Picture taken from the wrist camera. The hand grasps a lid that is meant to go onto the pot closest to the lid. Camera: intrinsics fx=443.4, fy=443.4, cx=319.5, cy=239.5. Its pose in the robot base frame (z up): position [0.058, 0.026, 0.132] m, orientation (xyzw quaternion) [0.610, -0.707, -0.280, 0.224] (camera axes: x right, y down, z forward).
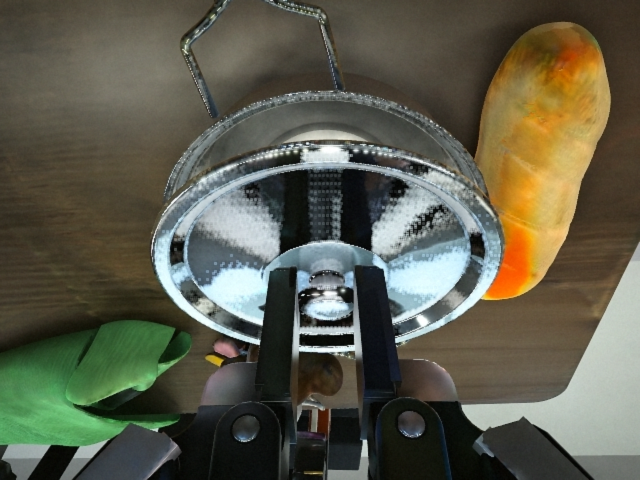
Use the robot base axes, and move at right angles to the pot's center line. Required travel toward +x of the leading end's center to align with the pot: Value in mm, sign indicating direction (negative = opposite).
0.3
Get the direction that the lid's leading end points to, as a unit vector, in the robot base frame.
[0.16, 0.00, -0.99]
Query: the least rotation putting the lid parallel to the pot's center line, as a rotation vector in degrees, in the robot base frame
[0, 9, 0]
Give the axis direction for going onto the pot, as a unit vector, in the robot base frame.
[0.00, 0.00, -1.00]
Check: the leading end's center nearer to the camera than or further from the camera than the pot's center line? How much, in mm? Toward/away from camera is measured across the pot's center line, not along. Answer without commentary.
further, 0.2 mm
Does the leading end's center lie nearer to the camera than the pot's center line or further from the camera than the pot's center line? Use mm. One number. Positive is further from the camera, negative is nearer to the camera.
0.2
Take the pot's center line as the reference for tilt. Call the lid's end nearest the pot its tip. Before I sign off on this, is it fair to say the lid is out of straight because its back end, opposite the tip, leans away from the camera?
Yes
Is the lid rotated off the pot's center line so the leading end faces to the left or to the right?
left
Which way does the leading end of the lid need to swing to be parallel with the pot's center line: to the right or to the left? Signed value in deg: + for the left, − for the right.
-2
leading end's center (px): (326, 269)
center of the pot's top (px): (325, 245)
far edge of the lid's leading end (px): (324, 336)
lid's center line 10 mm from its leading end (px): (327, 299)
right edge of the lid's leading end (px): (471, 269)
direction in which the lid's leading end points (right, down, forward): [-0.01, -0.78, 0.63]
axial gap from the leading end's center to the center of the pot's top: 10.3 mm
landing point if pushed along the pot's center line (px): (327, 246)
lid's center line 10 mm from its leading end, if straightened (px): (326, 295)
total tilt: 9°
